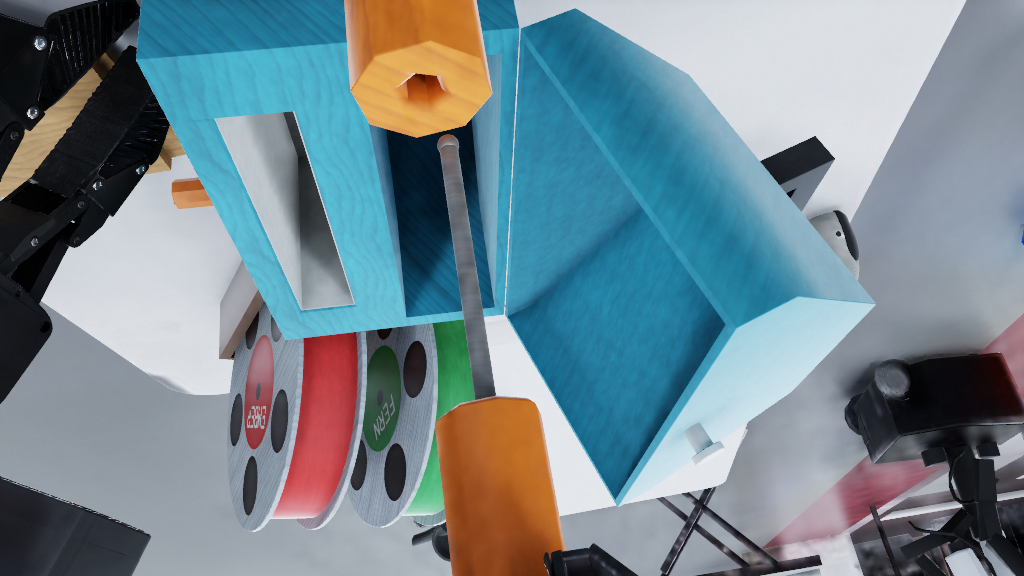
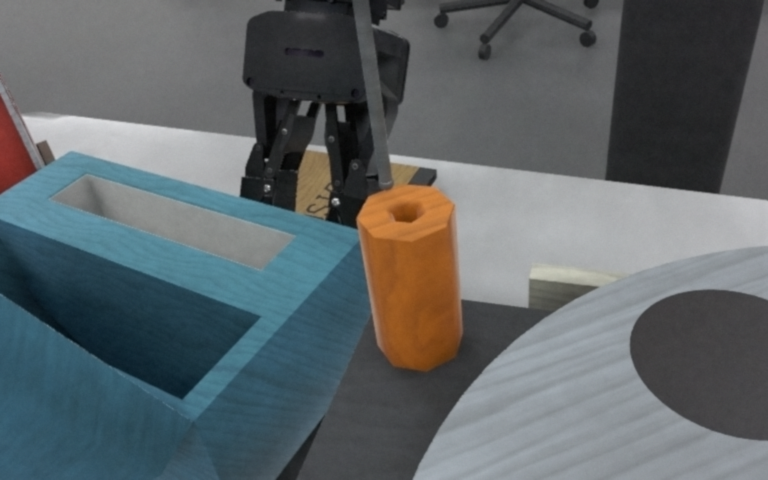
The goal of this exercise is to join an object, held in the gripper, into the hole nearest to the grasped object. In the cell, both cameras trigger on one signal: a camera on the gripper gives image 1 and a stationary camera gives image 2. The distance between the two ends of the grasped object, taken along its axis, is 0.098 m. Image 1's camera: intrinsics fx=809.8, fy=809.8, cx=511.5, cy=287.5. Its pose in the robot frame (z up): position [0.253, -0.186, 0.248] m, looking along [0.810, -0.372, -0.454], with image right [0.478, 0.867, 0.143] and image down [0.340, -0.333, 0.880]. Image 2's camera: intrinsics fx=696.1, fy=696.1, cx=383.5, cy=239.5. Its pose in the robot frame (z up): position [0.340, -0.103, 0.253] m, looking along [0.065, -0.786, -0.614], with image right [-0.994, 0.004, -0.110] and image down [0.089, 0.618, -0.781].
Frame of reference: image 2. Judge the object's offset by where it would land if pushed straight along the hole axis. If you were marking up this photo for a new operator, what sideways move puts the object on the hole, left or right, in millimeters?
Right, 3.6 mm
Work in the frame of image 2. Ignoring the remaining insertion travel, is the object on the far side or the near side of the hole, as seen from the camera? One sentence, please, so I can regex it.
It is on the near side.
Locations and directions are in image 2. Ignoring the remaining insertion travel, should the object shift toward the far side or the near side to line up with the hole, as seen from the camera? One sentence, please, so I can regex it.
It should shift toward the far side.
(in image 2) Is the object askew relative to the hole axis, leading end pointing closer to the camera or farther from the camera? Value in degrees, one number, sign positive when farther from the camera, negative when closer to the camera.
0
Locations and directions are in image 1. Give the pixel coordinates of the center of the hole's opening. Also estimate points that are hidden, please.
[423, 93]
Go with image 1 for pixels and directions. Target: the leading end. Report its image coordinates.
[446, 136]
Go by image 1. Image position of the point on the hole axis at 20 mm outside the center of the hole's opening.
[435, 192]
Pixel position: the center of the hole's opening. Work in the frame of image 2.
[405, 210]
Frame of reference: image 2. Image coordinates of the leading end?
[387, 189]
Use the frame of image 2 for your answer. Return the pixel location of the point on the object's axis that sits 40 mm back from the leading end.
[363, 20]
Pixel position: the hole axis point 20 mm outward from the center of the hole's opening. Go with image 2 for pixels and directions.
[397, 137]
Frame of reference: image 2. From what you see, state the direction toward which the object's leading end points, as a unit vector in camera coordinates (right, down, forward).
[0.12, 0.78, 0.62]
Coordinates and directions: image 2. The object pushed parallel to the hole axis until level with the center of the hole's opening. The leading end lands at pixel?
[390, 215]
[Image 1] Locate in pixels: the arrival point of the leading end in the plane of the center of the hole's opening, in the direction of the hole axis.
[442, 101]
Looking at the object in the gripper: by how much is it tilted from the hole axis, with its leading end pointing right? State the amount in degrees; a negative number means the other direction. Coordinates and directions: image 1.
-1
